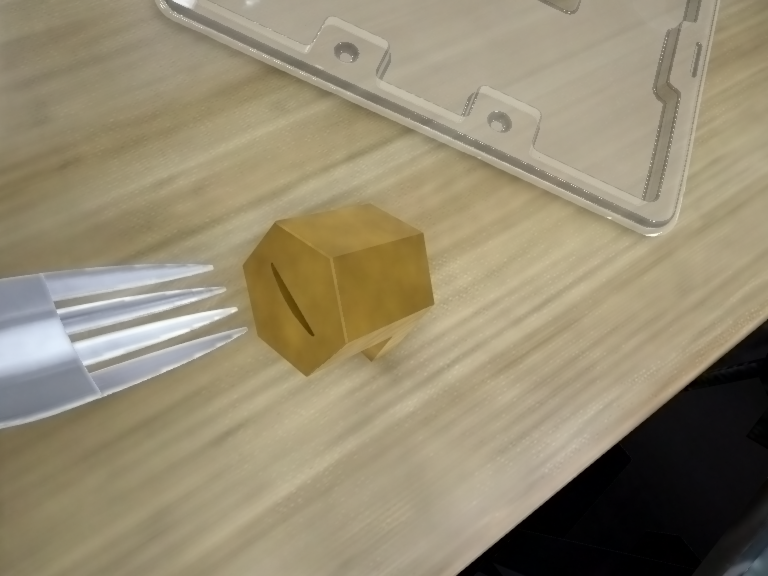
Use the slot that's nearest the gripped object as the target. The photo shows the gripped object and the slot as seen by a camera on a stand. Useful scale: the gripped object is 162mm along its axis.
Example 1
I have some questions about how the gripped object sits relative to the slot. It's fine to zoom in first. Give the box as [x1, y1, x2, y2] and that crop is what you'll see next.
[0, 10, 440, 450]
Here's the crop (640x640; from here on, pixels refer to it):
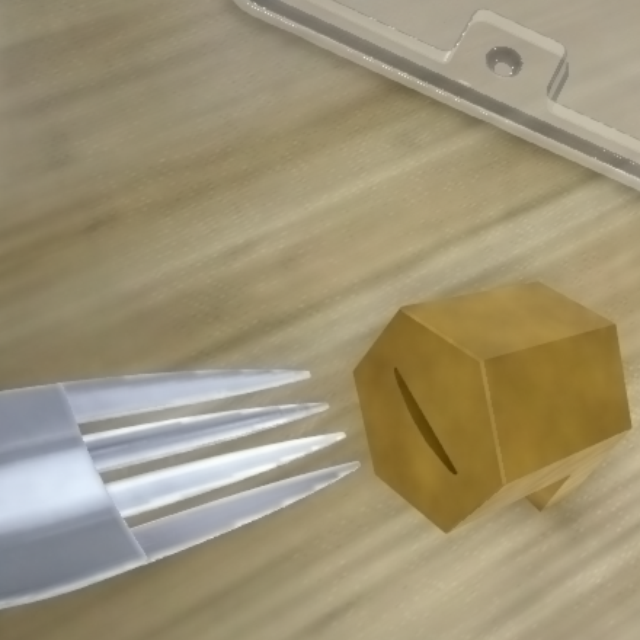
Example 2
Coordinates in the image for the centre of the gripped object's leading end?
(336, 418)
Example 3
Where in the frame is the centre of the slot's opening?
(422, 423)
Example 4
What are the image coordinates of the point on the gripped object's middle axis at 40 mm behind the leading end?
(63, 487)
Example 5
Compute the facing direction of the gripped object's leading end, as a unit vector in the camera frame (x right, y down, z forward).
[0.61, -0.19, 0.77]
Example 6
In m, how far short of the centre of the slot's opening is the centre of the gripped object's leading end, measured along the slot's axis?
0.0203 m
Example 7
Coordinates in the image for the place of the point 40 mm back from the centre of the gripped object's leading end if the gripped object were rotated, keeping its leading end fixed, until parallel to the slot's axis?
(60, 500)
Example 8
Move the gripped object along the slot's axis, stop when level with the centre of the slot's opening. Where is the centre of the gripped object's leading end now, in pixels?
(433, 390)
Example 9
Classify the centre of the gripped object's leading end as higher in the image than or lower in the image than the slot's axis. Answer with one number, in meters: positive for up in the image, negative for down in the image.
+0.0051
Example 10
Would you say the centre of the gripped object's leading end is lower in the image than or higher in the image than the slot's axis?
Higher
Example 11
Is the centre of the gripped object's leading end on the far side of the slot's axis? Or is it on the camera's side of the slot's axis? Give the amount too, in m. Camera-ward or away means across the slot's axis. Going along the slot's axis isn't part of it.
Camera's side, 0.0061 m
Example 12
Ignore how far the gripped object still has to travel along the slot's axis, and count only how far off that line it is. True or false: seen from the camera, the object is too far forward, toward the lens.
True
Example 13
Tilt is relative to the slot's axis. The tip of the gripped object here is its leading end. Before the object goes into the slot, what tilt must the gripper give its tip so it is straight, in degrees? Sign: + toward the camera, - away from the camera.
+3°
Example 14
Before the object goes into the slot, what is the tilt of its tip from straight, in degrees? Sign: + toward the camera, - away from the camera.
-3°
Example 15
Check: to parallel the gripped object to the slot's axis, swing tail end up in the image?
No
